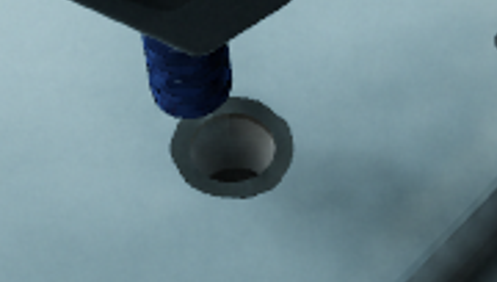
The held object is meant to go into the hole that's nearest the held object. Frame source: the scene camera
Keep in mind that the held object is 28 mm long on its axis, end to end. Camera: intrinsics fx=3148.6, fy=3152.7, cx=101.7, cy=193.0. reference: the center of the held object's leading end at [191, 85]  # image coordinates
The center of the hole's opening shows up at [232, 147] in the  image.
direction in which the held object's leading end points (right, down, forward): [0.11, 0.54, 0.83]
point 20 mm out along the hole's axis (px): [225, 28]
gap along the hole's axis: 12 mm
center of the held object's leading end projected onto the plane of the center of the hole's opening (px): [196, 156]
